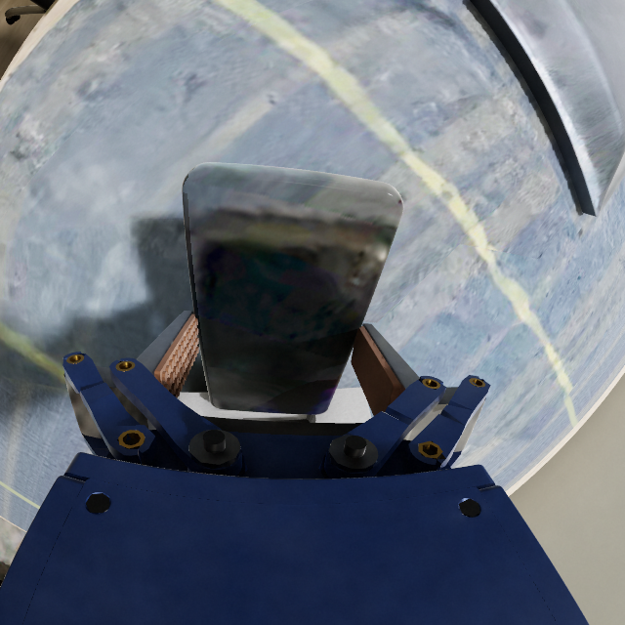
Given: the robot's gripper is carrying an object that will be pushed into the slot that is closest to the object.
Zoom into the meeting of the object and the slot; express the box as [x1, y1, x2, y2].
[90, 120, 460, 490]
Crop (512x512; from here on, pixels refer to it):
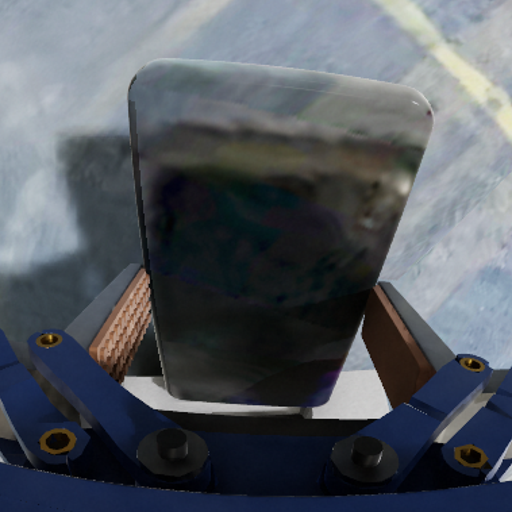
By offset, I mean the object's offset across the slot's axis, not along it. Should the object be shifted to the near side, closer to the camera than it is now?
Yes
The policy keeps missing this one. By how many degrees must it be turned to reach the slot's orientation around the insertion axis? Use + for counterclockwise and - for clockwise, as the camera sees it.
5.8°
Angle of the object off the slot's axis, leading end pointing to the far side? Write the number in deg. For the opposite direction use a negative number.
-4.3
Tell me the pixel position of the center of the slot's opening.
x=230, y=413
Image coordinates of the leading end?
x=247, y=398
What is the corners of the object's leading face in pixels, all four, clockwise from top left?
x=177, y=385, x=317, y=394, x=318, y=409, x=175, y=401
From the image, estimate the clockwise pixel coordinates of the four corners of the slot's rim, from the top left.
x=149, y=401, x=310, y=397, x=314, y=421, x=148, y=426
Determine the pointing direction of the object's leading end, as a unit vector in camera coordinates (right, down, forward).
[-0.15, 0.70, 0.70]
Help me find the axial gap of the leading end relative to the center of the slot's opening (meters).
0.0056
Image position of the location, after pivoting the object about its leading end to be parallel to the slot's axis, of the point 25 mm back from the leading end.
x=250, y=376
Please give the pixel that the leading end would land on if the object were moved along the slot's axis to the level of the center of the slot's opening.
x=247, y=403
